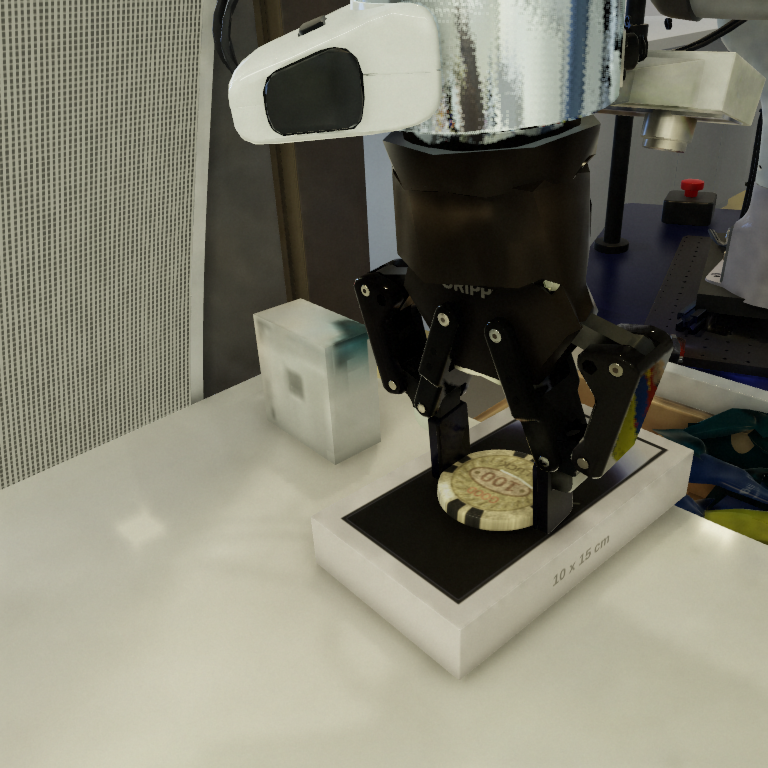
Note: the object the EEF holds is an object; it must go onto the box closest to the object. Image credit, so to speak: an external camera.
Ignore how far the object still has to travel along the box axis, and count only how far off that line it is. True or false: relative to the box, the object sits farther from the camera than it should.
False

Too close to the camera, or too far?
Too close.

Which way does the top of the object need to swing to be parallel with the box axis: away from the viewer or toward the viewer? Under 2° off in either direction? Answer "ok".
ok
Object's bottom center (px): [498, 493]
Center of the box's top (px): [511, 481]
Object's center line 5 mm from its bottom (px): [498, 485]
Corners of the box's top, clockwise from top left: [309, 515], [543, 386], [695, 449], [459, 630]
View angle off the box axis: 54°
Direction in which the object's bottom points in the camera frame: [0.04, 0.88, 0.46]
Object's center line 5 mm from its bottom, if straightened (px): [498, 485]
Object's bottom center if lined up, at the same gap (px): [511, 476]
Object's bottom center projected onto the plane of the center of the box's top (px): [498, 498]
